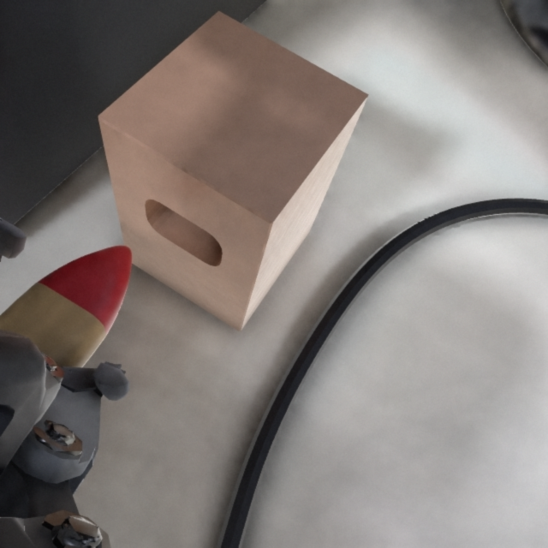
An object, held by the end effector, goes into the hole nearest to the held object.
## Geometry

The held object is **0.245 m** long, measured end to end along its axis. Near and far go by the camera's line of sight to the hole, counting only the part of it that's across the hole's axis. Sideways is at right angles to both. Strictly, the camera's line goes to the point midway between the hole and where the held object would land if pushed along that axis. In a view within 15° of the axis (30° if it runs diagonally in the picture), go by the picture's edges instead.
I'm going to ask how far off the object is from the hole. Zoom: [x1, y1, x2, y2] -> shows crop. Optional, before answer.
[40, 90, 280, 330]
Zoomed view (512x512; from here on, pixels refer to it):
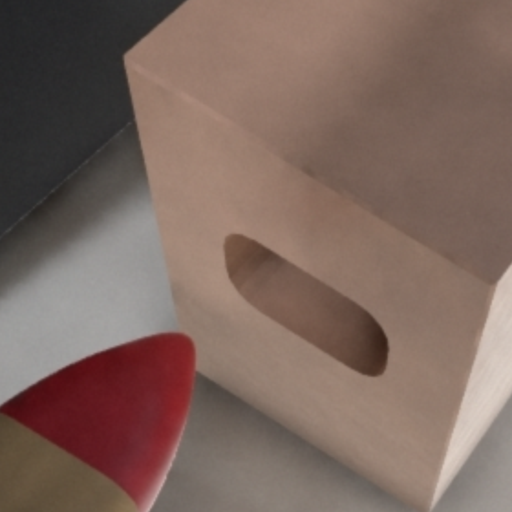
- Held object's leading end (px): (186, 339)
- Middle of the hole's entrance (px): (305, 307)
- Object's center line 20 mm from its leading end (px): (91, 443)
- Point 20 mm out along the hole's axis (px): (222, 405)
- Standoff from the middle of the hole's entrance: 16.1 mm
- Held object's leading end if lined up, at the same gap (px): (239, 385)
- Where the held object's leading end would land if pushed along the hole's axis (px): (255, 263)
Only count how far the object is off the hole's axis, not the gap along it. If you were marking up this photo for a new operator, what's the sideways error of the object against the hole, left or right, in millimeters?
Left, 9.7 mm
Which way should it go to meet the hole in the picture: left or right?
Right
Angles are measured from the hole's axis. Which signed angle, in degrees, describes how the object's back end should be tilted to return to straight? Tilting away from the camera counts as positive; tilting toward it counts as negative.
+5°
